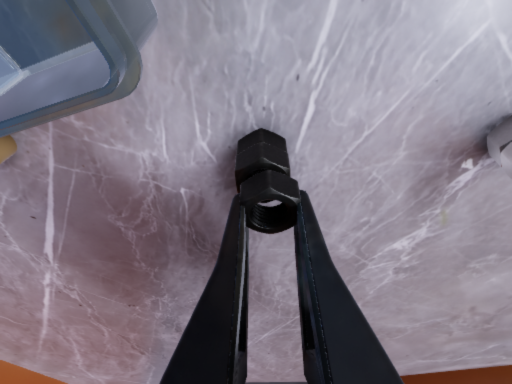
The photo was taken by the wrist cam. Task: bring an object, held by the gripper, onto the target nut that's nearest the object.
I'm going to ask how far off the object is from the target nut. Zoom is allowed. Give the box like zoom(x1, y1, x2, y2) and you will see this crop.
zoom(190, 110, 320, 240)
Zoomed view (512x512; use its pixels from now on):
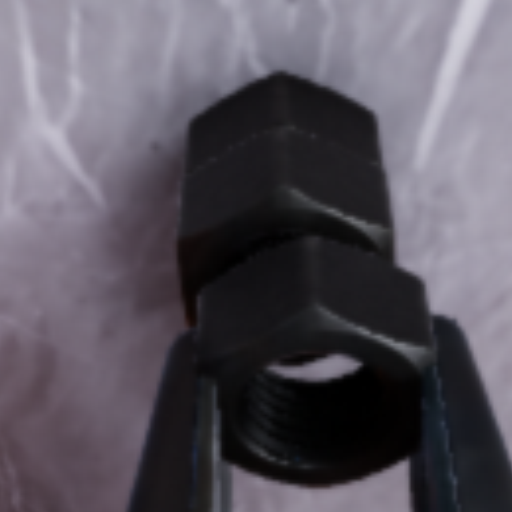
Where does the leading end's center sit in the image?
(313, 325)
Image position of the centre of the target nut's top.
(287, 290)
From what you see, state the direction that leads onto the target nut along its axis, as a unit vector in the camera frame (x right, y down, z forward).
[0.00, -0.69, 0.73]
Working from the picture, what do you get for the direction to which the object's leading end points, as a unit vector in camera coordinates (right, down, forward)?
[0.00, -0.68, 0.74]
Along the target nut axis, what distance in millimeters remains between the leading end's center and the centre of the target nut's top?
3.6 mm
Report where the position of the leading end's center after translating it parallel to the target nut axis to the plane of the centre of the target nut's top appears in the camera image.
(312, 303)
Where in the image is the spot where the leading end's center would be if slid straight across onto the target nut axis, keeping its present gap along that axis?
(288, 312)
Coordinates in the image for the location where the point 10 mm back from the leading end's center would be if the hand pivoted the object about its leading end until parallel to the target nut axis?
(317, 393)
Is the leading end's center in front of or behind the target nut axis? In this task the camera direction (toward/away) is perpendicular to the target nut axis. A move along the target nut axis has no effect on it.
Behind
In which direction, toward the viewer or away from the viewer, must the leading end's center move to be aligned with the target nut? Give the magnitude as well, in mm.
Toward, 2.1 mm
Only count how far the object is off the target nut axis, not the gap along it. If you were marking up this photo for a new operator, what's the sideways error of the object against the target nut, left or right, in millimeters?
Right, 2.6 mm
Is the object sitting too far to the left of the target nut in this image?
No
